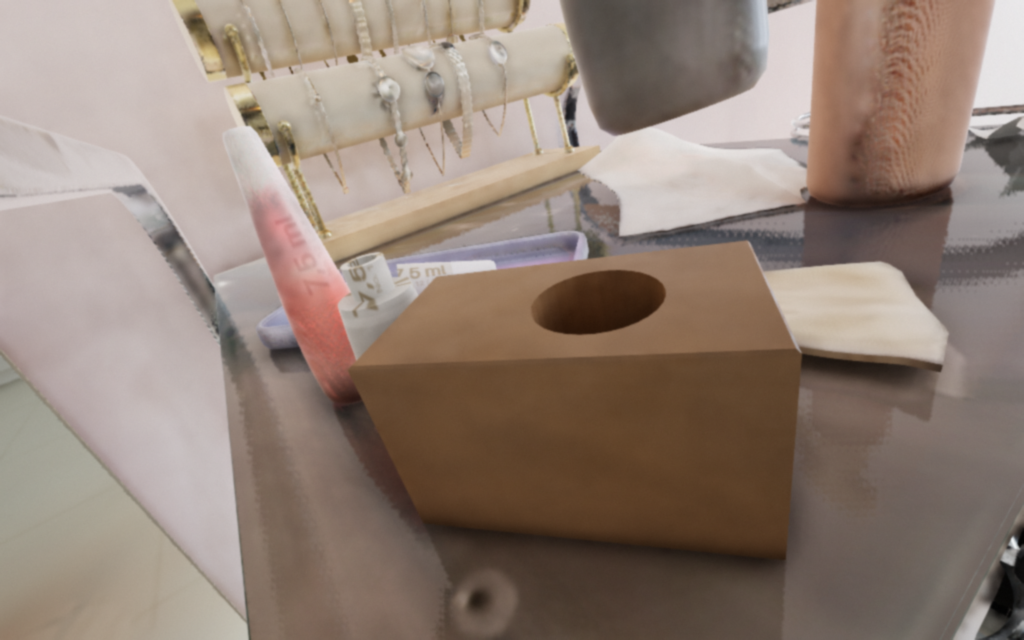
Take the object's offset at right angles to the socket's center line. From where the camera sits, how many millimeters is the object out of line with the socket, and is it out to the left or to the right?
15 mm, to the right

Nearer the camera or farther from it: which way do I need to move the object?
Farther from it.

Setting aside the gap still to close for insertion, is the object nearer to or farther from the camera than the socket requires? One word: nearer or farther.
nearer

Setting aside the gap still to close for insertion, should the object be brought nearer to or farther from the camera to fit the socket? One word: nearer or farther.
farther

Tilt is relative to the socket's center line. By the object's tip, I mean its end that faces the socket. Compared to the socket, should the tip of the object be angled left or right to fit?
Left.

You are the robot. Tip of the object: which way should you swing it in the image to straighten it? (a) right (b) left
b

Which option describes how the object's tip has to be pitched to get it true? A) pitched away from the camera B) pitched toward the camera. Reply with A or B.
A

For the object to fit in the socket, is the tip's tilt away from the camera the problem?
No

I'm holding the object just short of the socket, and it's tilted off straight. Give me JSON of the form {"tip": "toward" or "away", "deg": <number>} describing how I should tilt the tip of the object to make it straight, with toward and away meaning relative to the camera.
{"tip": "away", "deg": 4}
